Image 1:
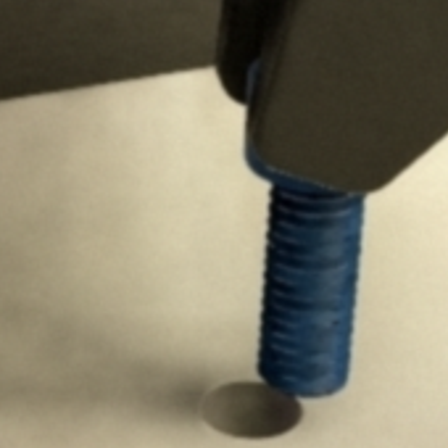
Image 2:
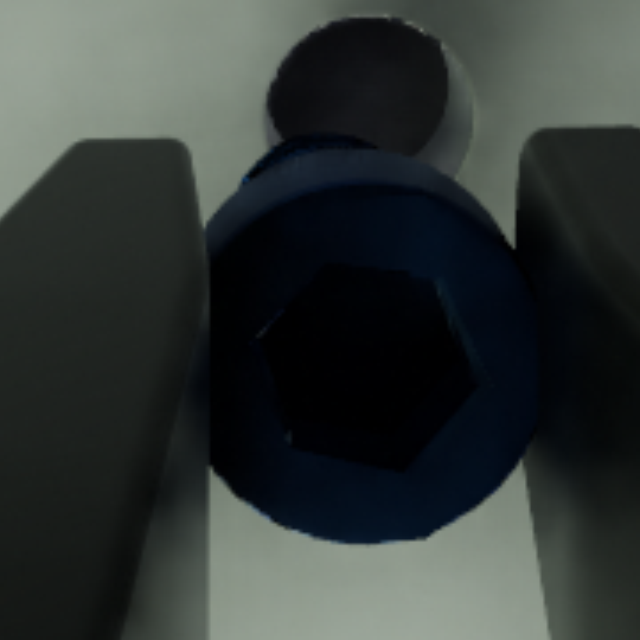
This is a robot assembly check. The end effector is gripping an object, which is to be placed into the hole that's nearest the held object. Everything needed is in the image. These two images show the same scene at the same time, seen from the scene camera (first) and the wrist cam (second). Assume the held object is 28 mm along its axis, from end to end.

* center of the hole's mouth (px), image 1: (250, 408)
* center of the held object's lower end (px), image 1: (302, 375)
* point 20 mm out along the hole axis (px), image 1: (261, 208)
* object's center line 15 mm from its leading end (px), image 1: (315, 221)
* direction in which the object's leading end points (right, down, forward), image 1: [-0.07, 0.91, 0.40]
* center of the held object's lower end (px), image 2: (323, 224)
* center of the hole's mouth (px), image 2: (369, 118)
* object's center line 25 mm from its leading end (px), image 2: (358, 345)
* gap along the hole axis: 4.6 mm
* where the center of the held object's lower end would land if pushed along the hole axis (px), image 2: (320, 208)
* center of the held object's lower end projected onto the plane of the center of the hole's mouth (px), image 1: (299, 419)

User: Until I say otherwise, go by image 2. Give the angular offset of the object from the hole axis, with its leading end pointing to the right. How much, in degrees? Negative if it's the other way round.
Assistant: -1

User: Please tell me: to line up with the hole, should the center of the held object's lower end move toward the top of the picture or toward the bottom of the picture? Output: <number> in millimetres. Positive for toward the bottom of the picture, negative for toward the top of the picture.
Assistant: -4.1

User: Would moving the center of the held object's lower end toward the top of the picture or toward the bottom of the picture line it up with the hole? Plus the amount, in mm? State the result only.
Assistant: up, 4.1 mm

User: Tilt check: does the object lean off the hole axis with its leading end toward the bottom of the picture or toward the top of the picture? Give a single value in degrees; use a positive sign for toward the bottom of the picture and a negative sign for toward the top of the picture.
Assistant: -1

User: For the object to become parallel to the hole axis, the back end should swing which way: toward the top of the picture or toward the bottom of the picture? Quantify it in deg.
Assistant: up, 1°

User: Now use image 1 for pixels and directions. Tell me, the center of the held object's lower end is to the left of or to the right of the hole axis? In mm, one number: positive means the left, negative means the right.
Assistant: -4.4

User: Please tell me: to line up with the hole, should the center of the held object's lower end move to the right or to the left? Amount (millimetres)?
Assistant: left, 4.4 mm
